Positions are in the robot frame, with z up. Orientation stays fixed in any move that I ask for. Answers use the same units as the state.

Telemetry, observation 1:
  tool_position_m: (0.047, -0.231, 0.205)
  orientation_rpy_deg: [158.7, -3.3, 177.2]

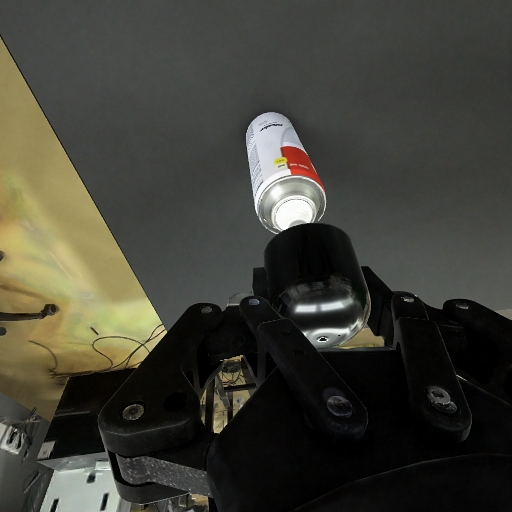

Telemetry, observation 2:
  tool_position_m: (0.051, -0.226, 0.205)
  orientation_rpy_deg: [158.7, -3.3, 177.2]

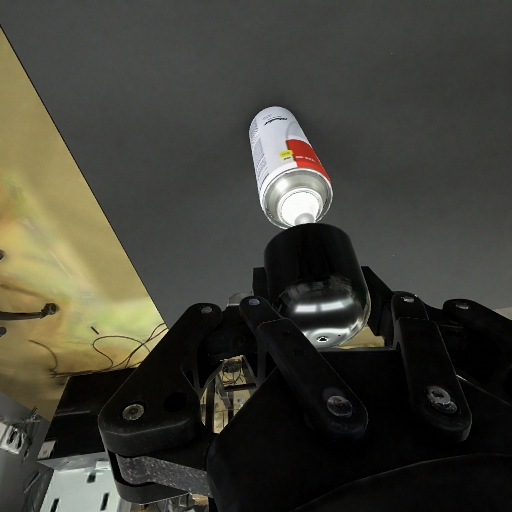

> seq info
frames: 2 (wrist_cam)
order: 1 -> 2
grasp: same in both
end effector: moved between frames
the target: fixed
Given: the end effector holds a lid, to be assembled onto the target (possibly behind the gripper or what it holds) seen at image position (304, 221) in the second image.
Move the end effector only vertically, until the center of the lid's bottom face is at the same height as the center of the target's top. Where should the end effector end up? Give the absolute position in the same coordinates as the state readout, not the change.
(0.051, -0.226, 0.177)

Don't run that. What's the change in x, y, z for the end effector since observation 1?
(0.004, 0.005, 0.000)

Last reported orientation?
[158.7, -3.3, 177.2]
